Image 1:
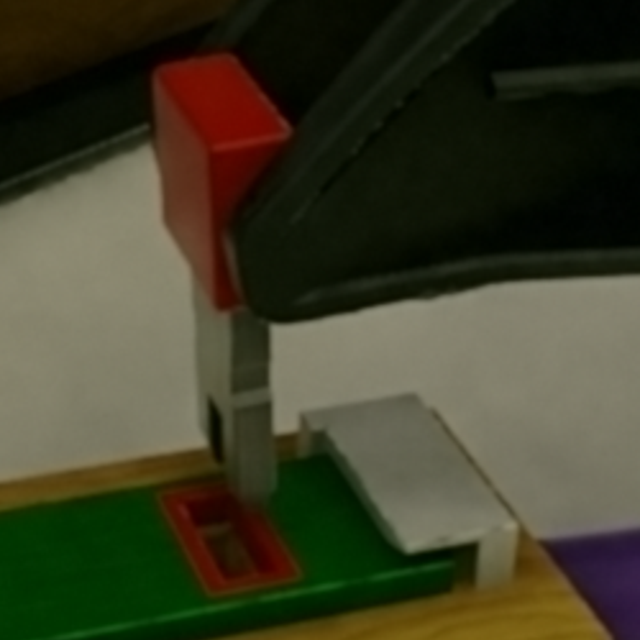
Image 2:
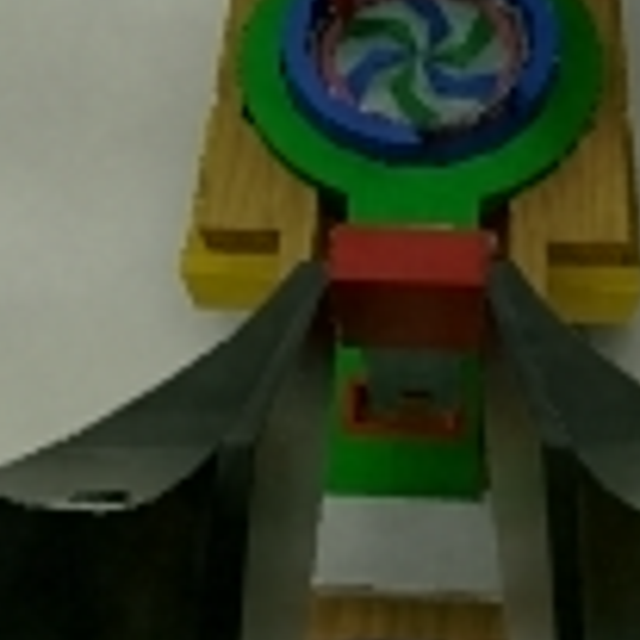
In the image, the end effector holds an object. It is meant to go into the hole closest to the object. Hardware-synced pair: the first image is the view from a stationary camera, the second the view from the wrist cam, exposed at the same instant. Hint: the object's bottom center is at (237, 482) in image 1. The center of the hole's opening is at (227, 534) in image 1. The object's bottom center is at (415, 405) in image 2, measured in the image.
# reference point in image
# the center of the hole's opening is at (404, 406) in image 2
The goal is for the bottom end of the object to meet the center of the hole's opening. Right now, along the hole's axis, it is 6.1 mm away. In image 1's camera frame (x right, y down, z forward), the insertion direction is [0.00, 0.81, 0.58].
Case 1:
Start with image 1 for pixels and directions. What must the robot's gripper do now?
Tilt the object's tail end 2 degrees to the right and 2 degrees further from the camera, pivoting on its bottom. Move the object 0.0012 m to the left and 0.0027 m nearer to the camera. Then push it straight in.
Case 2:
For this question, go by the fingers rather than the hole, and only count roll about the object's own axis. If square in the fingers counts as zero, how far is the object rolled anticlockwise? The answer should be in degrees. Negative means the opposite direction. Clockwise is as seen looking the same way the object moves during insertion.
-1
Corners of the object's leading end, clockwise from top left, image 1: (207, 453), (232, 448), (268, 512), (242, 518)
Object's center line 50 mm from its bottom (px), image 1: (222, 114)
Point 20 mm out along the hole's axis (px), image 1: (228, 398)
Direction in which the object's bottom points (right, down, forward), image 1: [0.04, 0.79, 0.61]
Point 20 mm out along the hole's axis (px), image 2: (403, 364)
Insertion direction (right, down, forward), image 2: [0.01, 0.51, 0.86]
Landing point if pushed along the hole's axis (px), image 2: (415, 417)
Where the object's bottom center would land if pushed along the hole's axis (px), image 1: (236, 522)
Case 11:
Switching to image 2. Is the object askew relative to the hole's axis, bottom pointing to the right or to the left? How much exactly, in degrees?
Right, 1 degree
